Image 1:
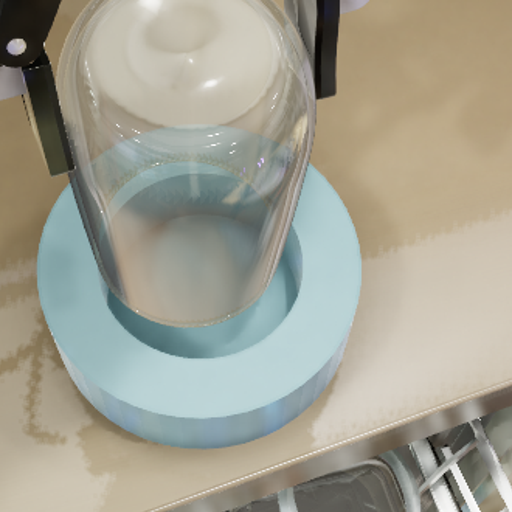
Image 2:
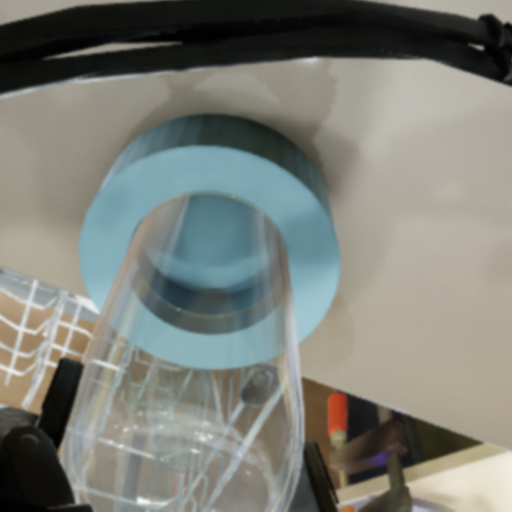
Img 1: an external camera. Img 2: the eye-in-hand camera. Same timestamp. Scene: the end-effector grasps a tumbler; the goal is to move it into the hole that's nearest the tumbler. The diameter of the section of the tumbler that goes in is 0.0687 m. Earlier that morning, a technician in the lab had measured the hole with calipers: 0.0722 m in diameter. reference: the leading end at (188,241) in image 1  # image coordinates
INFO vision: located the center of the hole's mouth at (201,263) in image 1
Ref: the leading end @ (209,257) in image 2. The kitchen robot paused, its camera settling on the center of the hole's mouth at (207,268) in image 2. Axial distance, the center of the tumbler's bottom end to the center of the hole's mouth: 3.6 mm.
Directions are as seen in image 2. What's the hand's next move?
Swing the tumbler's tail end 2.9 degrees to the near side, pivoting on its leading end. Shift the tumbler 8.2 mm to the far side. Then push it straight in.
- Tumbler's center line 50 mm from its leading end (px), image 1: (188,174)
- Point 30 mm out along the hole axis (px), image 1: (198,224)
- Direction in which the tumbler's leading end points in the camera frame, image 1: [-0.12, 0.30, 0.95]
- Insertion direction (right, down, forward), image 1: [-0.08, 0.33, 0.94]
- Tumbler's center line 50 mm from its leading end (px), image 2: (197,338)
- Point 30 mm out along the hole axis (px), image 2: (200,310)
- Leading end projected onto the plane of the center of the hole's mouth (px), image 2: (209,252)
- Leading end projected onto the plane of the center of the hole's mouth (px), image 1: (188,245)
